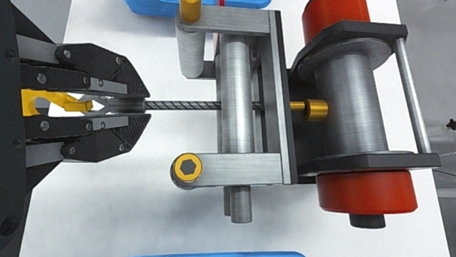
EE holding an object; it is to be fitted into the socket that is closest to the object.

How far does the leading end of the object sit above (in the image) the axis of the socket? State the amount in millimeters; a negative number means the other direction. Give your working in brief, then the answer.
Leading end at (303, 105), socket at (305, 110)
Gap along the axis ≈ 2.3 mm
Pushed straight in, it lands at (305, 105)
Its miss has a component of 4.3 px toward the top of the picture
Scale that way ≈ 1.09 px/mm
Offset = 4.3 / 1.09 = 3.9 mm
So: 3.9

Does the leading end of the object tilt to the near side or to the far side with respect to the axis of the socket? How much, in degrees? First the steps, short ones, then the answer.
If it were straight, the object would be seen about 65° from end-on
It's seen about 64° from end-on
Its rear end leans 65 - 64 = 1° to the near side, so its leading end points to the far side
So: Far side, 1 degree
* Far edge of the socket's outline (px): (303, 110)
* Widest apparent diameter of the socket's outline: 10 px
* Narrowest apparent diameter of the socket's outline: 5 px
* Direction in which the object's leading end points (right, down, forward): [0.99, -0.01, 0.15]
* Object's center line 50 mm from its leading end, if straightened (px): (250, 104)
